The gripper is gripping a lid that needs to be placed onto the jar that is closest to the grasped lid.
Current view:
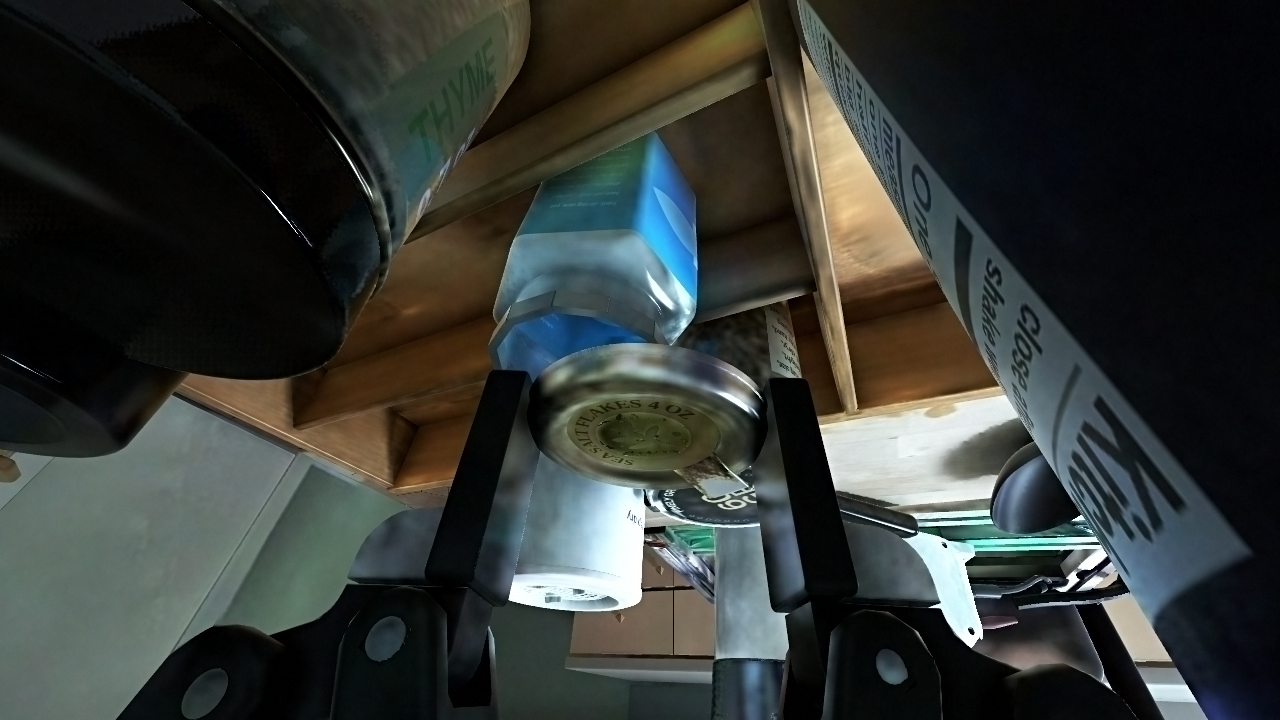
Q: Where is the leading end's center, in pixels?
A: x=647, y=418

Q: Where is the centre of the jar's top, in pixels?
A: x=581, y=372

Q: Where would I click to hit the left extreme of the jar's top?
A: x=488, y=361

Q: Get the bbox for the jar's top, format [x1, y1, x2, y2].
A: [489, 307, 672, 419]

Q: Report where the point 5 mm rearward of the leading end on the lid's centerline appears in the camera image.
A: x=645, y=439

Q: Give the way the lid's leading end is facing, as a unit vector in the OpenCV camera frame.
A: [0.07, -0.78, 0.62]

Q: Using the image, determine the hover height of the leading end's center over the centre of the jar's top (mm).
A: 13

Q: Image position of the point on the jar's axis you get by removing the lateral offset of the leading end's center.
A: x=572, y=420

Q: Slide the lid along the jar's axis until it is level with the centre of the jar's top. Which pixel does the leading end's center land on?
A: x=649, y=368

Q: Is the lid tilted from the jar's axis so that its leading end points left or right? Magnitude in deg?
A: 0°

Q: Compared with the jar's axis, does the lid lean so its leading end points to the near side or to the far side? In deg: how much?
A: 1° to the near side

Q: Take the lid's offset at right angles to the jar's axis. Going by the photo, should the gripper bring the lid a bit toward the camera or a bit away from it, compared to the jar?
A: A bit away from the camera, 5 mm.

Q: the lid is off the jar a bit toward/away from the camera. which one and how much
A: toward, 5 mm

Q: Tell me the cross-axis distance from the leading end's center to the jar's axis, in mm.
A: 16
